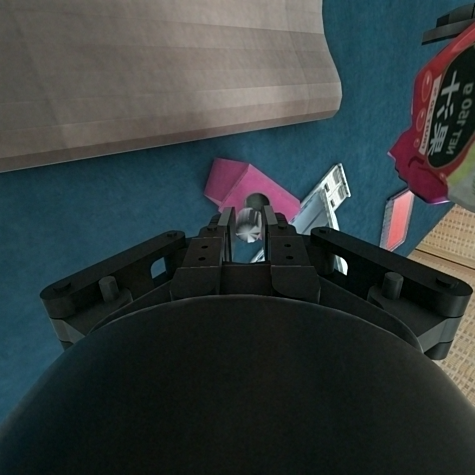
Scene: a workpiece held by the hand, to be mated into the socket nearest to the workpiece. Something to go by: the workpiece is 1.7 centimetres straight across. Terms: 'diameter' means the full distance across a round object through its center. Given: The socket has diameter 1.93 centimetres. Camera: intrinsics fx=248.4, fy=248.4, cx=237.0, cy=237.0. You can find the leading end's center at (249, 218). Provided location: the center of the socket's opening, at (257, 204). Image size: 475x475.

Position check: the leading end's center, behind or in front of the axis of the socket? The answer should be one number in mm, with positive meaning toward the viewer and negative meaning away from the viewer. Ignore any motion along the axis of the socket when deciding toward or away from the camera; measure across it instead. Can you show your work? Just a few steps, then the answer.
Leading end at (249, 218), socket at (257, 204)
Gap along the axis ≈ 28.2 mm
Pushed straight in, it lands at (253, 200)
Its miss has a component of 3.1 px toward the viewer
Scale that way ≈ 1.2 px/mm
Offset = 3.1 / 1.2 = 2.6 mm
Answer: 2.6
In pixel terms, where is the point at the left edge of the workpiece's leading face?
(237, 216)
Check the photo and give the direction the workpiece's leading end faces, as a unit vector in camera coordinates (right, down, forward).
[0.12, -0.56, 0.82]
